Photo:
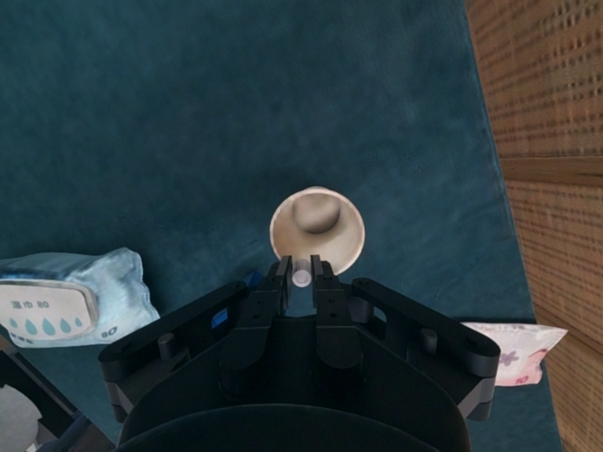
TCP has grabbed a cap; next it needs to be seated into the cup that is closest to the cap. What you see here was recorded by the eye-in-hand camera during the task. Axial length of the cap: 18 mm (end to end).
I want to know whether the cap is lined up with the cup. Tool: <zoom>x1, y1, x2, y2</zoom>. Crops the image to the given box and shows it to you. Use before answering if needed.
<zoom>180, 140, 390, 350</zoom>
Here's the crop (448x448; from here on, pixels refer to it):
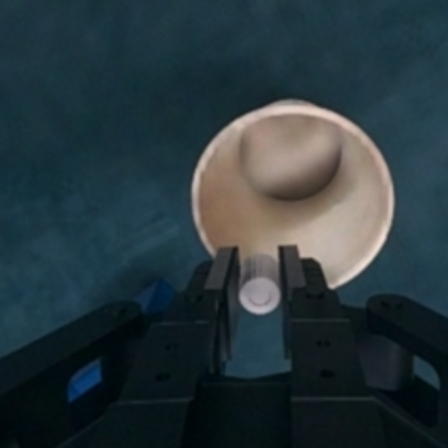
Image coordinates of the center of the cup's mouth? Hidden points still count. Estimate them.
(291, 207)
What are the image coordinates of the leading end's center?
(260, 270)
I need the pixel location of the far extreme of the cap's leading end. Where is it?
(260, 289)
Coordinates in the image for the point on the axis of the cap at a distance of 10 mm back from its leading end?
(259, 284)
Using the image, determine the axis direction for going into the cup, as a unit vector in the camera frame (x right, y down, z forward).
[0.04, -0.29, 0.96]
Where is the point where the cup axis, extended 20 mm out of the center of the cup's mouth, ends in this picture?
(293, 228)
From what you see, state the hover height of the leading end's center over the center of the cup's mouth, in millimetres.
3.0
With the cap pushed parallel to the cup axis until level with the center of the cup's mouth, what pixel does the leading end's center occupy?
(260, 267)
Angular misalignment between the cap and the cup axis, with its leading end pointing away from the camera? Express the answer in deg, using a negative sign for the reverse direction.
0
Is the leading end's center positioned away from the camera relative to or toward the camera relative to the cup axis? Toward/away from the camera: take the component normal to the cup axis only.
away
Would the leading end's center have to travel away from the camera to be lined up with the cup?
no
